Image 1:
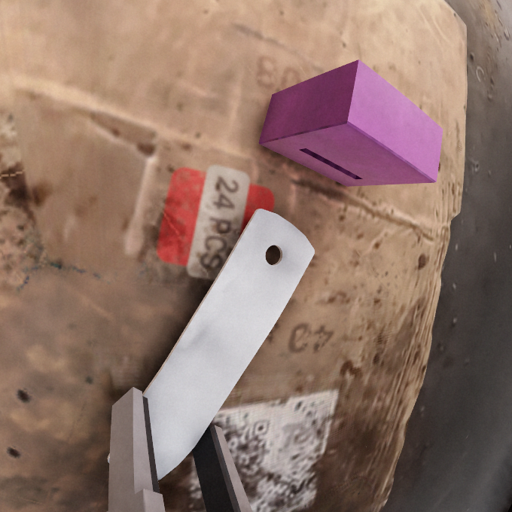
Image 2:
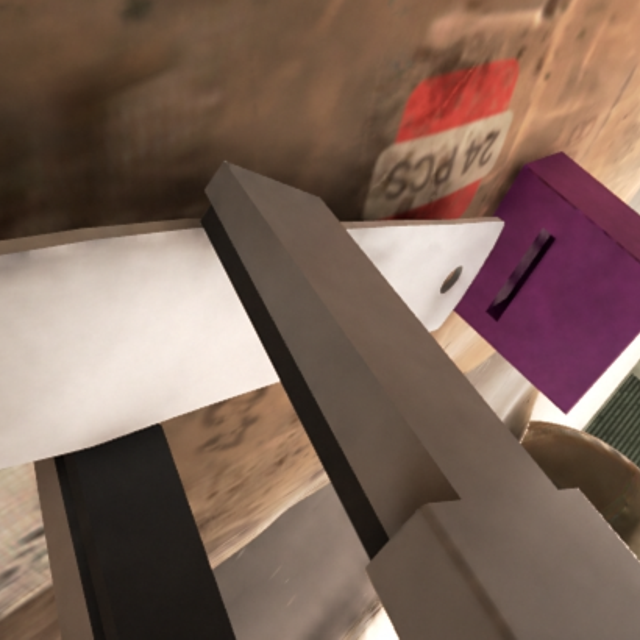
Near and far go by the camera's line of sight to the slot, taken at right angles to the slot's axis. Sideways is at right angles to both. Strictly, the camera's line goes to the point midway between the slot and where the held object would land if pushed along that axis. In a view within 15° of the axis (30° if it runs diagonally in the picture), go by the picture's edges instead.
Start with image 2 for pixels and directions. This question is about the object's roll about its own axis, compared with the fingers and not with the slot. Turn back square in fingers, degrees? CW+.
+7°
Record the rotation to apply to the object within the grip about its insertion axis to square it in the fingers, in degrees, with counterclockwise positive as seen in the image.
-7°
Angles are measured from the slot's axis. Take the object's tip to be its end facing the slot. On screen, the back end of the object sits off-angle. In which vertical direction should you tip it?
Down
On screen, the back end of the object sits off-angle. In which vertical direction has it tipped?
Up
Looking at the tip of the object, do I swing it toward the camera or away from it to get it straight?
Toward
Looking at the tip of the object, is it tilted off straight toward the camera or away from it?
Away
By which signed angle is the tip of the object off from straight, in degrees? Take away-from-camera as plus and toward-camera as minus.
+16°
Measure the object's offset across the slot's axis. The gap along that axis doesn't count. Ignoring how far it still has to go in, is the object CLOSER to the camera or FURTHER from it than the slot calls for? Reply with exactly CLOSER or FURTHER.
CLOSER
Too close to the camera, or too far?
Too close.
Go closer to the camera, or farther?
Farther.
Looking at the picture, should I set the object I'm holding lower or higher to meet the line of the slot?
lower
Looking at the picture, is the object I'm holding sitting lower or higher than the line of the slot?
higher
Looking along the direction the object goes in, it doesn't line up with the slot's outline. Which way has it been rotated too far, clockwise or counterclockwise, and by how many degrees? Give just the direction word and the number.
counterclockwise 6
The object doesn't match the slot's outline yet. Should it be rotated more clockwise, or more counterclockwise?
It should be rotated more clockwise.
